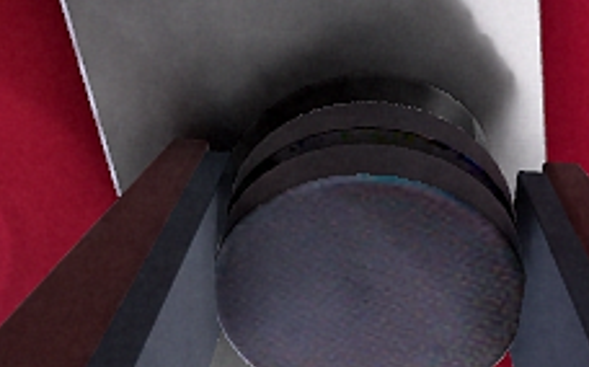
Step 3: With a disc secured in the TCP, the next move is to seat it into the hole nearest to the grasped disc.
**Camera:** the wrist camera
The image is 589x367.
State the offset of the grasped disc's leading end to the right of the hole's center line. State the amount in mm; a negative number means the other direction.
0.6

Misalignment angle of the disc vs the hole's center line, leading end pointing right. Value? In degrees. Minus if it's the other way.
12

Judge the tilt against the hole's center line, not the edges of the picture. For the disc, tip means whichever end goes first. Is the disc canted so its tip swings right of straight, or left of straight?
Right

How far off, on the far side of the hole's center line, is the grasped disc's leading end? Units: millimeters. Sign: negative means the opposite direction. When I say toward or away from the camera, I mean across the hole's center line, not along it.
-0.7

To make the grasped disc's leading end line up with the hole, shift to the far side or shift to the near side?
Far side

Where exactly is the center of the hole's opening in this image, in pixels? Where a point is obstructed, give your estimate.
[358, 195]

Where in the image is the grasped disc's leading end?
[370, 218]

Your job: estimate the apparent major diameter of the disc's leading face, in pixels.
283 px

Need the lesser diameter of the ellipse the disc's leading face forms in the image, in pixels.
221 px

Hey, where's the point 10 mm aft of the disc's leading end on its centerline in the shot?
[368, 281]

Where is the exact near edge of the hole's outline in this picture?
[325, 79]

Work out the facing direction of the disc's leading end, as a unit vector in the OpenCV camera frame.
[0.05, -0.44, 0.89]

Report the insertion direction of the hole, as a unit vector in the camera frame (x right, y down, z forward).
[-0.16, -0.40, 0.90]

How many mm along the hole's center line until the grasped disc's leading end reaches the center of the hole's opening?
5.7 mm

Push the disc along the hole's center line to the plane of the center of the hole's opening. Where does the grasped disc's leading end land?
[362, 189]

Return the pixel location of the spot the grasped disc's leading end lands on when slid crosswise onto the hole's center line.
[367, 224]
